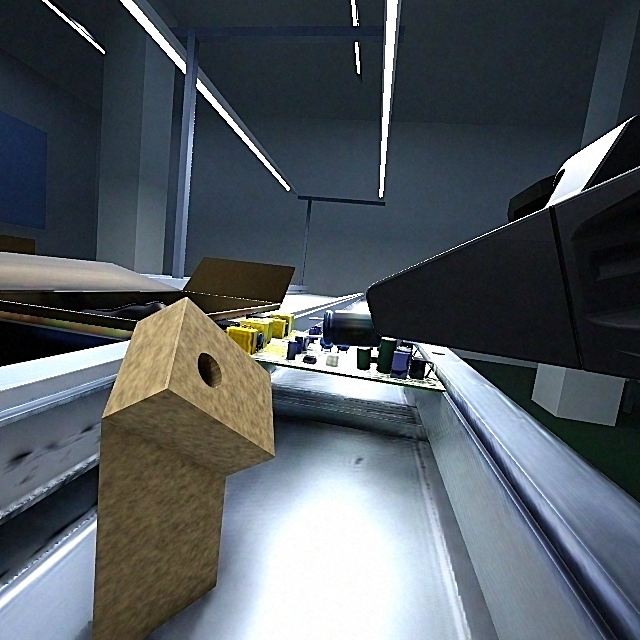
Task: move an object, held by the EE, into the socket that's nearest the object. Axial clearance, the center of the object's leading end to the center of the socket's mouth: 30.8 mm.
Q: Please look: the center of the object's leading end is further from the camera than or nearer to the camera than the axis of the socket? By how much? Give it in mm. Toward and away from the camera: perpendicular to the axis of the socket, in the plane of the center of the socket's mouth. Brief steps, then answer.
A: Leading end at (307, 327), socket at (210, 370)
Gap along the axis ≈ 30.8 mm
Pushed straight in, it lands at (202, 375)
Its miss has a component of 8.7 px nearer to the camera
Scale that way ≈ 2.18 px/mm
Offset = 8.7 / 2.18 = 4.0 mm
So: 4.0 mm nearer

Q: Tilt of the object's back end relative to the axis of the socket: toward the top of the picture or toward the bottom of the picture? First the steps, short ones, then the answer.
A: Leading end at (307, 327)
10 mm back along its center line: (349, 328)
If it were straight, that would be at (345, 310)
The difference has a component of 18.7 px toward the bottom of the picture
At about 4.26 px/mm, that's 18.7 / 4.26 = 4.4 mm
Its back end leans asin(4.4 / 10) = 26° that way, so its leading end points toward the top of the picture
So: Down

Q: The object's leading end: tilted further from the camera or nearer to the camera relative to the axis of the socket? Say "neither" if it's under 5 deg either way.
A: neither
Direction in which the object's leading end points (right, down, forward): [-0.99, -0.03, 0.14]
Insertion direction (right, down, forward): [-0.89, 0.41, 0.20]
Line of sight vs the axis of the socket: 58 deg
